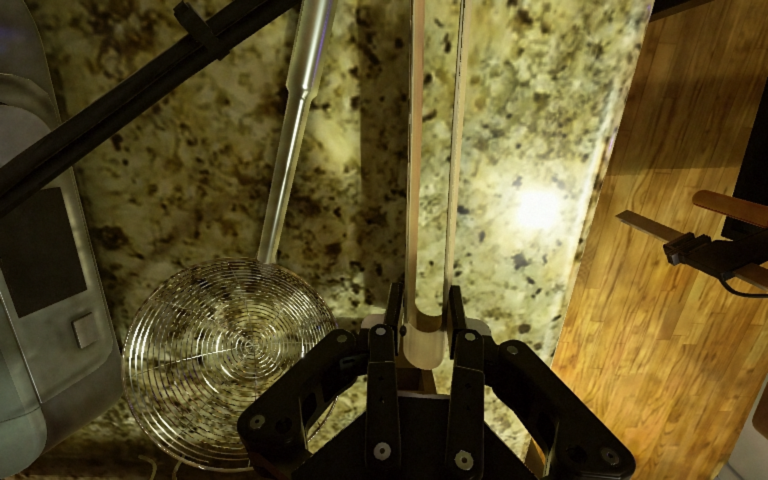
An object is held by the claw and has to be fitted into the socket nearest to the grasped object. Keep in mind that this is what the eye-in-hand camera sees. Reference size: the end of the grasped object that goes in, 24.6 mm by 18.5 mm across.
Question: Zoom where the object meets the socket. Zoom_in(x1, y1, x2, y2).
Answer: zoom_in(330, 220, 530, 420)
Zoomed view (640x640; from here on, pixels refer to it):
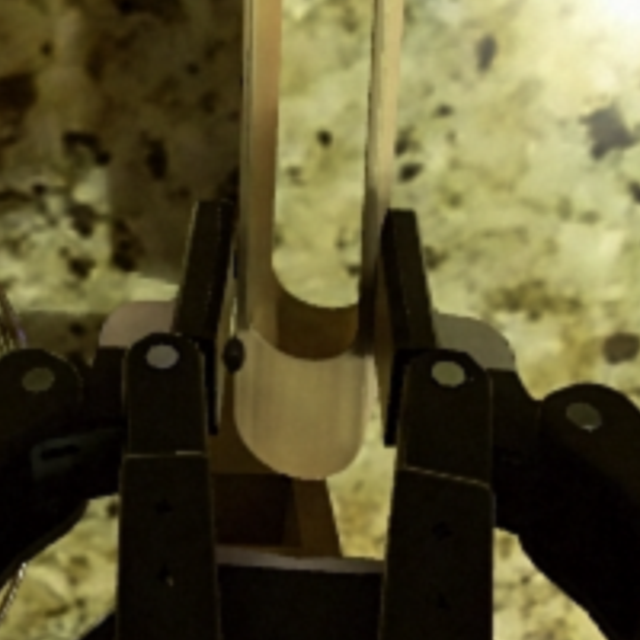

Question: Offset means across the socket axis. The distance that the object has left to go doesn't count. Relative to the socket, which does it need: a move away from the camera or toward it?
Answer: toward

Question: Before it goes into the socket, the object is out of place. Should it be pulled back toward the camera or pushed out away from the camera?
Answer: Pulled back

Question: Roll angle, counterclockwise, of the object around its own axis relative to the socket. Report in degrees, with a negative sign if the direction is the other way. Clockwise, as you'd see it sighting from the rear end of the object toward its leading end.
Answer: -20

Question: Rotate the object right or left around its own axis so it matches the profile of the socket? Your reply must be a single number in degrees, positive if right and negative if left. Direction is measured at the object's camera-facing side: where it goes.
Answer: 20

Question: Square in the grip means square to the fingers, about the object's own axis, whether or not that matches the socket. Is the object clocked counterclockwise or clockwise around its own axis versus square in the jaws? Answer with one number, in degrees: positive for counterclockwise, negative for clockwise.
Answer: -12

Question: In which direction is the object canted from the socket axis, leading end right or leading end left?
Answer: right

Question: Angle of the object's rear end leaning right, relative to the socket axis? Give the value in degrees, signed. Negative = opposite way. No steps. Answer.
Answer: -4

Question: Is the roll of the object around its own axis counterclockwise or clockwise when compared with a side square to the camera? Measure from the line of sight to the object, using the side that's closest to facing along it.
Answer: clockwise

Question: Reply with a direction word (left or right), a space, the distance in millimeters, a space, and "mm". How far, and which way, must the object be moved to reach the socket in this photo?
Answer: left 13 mm

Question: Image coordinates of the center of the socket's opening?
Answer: (232, 507)

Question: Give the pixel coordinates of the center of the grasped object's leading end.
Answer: (305, 447)

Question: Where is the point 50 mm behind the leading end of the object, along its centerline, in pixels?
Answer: (315, 218)

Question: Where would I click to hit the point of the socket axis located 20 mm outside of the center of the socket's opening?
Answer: (240, 424)

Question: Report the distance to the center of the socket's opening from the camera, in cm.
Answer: 23.0 cm

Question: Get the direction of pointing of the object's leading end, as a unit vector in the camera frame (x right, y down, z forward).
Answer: [0.00, 0.94, 0.34]

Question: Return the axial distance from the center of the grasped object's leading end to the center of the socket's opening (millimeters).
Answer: 13 mm

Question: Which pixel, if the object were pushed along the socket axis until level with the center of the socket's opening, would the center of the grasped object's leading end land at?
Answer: (298, 501)
